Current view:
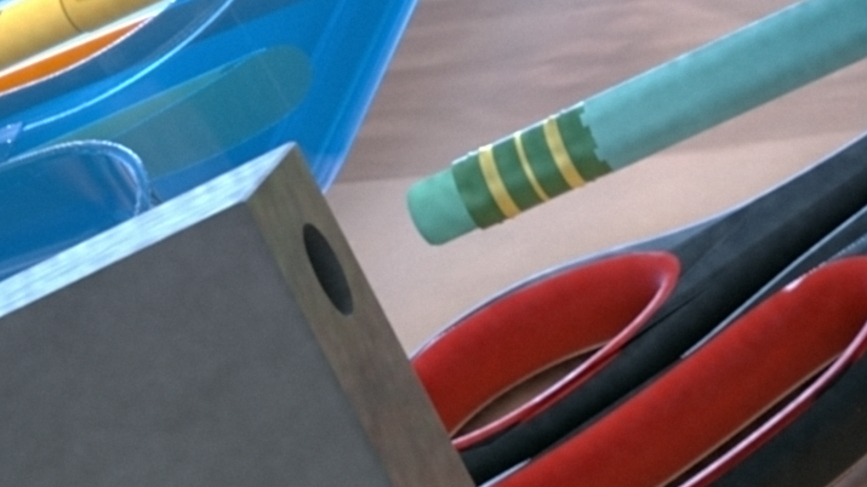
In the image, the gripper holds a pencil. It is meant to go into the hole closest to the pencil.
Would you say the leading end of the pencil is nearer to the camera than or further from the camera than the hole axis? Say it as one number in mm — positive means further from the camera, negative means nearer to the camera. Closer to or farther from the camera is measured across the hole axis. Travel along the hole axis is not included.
2.4
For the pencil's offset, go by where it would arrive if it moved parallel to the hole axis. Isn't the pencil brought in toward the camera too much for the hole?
No
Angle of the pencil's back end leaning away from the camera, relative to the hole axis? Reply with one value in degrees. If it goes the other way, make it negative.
1
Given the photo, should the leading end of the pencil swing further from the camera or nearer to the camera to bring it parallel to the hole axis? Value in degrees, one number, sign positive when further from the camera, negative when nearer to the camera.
1
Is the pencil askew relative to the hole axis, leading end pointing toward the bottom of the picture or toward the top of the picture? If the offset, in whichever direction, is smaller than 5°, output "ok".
ok
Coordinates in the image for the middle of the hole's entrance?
[328, 269]
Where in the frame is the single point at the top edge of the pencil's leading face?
[403, 189]
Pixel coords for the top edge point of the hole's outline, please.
[305, 222]
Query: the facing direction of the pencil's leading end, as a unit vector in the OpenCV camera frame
[-0.89, 0.40, 0.23]
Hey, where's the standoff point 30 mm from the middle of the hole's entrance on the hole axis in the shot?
[607, 137]
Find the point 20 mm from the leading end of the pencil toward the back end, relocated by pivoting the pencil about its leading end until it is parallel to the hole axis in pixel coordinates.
[603, 131]
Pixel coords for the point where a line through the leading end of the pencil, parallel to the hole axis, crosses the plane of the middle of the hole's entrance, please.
[331, 260]
